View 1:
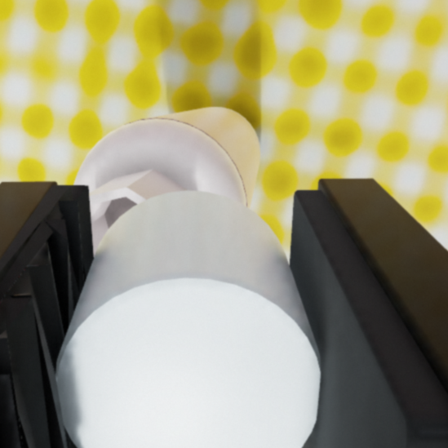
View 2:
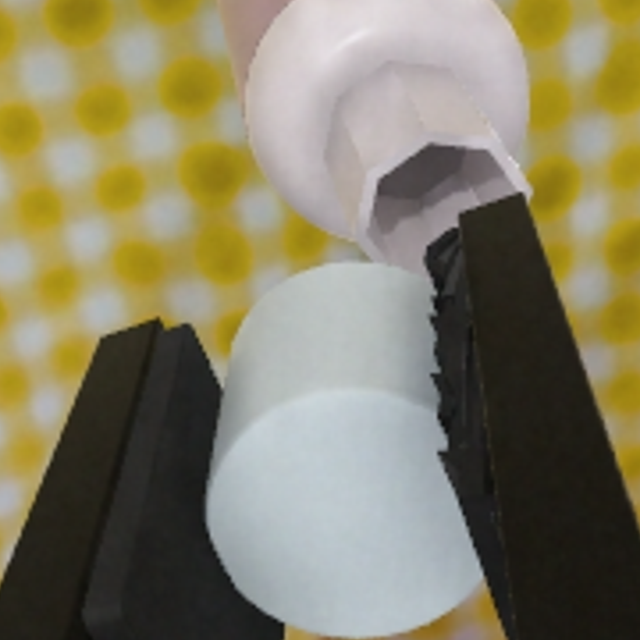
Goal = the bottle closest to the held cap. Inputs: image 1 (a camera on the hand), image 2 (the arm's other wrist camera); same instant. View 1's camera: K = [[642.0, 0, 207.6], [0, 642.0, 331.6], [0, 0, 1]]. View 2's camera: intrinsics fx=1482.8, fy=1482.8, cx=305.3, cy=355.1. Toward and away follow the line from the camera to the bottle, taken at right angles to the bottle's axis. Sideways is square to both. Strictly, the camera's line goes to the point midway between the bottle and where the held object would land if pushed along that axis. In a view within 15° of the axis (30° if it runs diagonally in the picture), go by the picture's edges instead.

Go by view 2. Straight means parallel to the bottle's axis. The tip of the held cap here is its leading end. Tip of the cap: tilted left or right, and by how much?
Right by 8°

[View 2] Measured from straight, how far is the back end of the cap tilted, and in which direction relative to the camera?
7°, toward the camera

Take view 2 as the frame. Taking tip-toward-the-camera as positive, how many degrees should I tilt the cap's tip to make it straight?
7 degrees

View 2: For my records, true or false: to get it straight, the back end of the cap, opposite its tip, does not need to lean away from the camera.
False

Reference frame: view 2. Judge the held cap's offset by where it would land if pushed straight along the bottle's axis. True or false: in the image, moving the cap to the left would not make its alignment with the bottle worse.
False

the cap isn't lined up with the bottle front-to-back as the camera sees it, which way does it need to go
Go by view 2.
forward, toward the camera

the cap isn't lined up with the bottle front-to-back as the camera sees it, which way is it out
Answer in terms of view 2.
back, away from the camera

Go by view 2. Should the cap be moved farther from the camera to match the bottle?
No
